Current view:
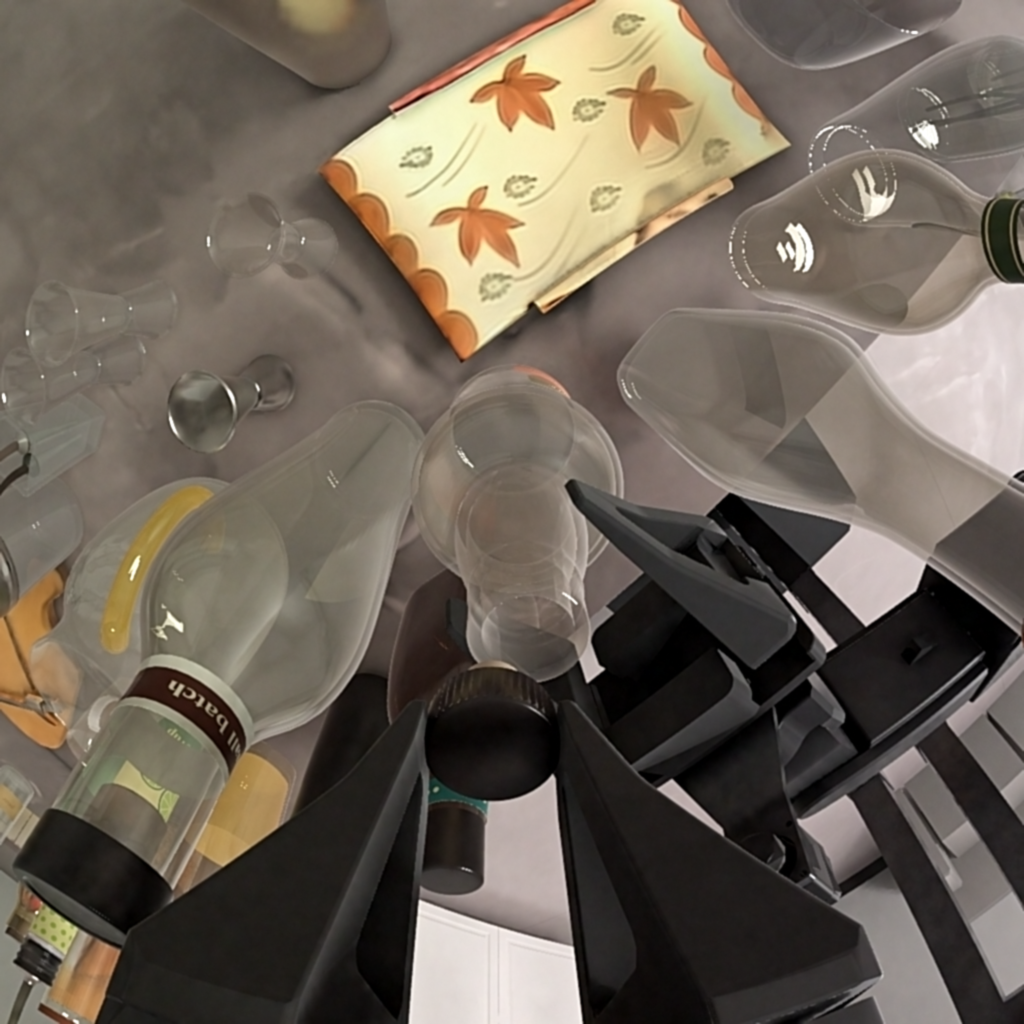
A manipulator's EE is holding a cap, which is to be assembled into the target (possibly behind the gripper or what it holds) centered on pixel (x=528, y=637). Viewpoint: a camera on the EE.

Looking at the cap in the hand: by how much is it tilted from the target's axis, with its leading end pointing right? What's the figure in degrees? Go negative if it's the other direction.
-1

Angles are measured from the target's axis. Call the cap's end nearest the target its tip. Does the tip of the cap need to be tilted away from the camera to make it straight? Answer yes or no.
no

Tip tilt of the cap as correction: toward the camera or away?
As correction, the tip should be tilted 11° toward the camera.

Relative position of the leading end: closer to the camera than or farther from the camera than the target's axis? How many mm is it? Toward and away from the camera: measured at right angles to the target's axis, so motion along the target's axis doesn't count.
farther, 11.1 mm

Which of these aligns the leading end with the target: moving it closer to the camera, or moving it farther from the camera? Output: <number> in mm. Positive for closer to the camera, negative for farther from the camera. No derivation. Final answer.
11.1
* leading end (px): (492, 685)
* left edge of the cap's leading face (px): (460, 686)
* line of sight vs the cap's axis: 31°
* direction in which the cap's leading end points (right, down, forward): [-0.03, -0.20, 0.98]
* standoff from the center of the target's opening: 4.8 mm
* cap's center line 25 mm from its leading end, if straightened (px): (490, 763)
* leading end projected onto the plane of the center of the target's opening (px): (492, 673)
